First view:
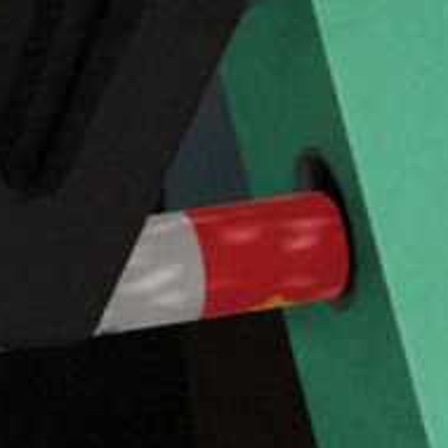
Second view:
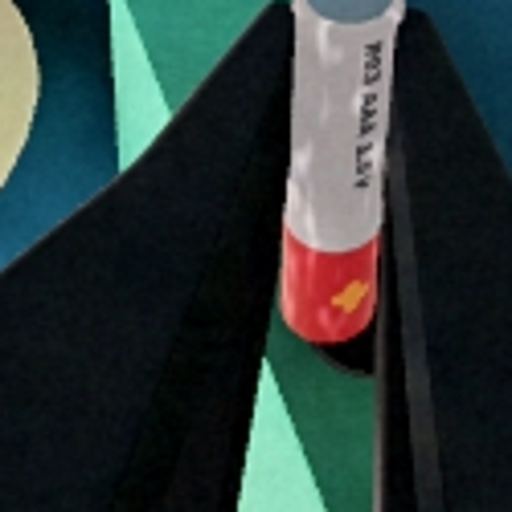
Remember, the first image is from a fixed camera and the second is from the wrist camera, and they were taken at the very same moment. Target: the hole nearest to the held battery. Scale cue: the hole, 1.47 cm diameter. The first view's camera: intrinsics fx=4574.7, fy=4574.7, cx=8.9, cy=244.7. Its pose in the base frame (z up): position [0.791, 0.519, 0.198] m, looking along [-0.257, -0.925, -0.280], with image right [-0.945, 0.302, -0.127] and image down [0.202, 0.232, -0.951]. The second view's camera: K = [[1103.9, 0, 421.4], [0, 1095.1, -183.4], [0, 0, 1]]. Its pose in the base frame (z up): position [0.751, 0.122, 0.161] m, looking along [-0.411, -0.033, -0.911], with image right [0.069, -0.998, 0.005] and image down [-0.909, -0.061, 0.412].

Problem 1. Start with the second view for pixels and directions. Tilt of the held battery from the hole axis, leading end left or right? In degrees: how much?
Left, 1°

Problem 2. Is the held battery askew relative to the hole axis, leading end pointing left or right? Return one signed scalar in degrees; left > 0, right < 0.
+1

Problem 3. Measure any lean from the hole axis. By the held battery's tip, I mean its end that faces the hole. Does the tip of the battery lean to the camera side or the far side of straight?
It leans to the far side, by 3°.

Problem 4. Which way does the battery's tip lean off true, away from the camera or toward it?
Away
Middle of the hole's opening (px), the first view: (325, 229)
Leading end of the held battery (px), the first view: (340, 242)
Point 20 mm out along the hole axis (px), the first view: (131, 271)
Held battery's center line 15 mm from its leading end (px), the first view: (192, 264)
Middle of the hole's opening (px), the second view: (375, 315)
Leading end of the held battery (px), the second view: (327, 311)
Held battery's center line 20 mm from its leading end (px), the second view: (336, 181)
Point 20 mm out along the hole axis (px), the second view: (385, 179)
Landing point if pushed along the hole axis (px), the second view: (327, 314)
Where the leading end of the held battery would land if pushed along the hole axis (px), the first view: (346, 240)

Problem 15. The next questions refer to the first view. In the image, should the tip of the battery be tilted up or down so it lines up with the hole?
up

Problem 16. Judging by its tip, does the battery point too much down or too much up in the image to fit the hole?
down

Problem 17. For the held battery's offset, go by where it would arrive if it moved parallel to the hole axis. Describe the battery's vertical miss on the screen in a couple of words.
Too far down

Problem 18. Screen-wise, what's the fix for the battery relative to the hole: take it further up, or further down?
Take it further up on the screen.
